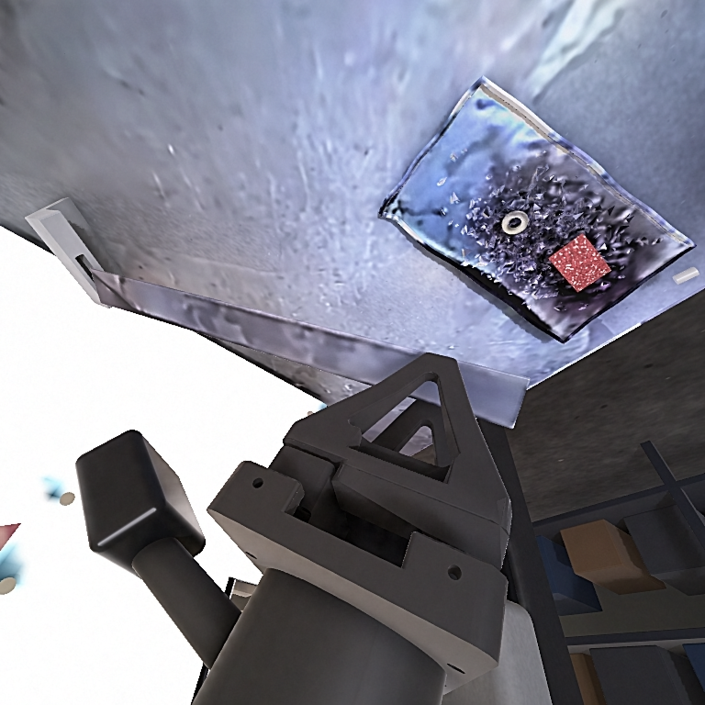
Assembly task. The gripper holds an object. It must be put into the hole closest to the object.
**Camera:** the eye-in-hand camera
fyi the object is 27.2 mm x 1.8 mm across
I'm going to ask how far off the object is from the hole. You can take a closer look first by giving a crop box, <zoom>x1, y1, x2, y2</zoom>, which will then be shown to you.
<zoom>0, 210, 170, 380</zoom>
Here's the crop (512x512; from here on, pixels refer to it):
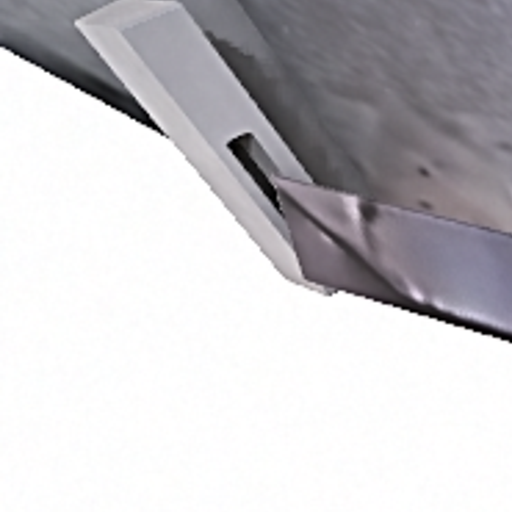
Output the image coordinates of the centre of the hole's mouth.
(280, 193)
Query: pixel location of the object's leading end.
(290, 228)
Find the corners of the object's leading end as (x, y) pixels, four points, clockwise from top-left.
(270, 177), (278, 176), (309, 276), (302, 278)
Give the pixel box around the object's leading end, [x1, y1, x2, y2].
[270, 176, 309, 278]
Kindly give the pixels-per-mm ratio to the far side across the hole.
4.6
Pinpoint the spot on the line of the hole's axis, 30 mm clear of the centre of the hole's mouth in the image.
(335, 209)
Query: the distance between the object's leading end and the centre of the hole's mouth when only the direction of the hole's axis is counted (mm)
10.2 mm
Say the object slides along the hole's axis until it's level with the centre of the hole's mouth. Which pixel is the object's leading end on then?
(273, 222)
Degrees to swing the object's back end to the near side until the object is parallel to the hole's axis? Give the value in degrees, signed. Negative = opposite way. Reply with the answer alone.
9.0
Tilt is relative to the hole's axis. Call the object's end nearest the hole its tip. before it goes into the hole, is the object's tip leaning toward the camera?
yes
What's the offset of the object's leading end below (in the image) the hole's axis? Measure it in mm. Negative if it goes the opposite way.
7.8
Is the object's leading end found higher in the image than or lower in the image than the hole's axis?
Lower
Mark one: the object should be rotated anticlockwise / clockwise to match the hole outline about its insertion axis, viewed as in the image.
anticlockwise
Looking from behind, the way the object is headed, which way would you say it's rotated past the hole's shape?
Clockwise.
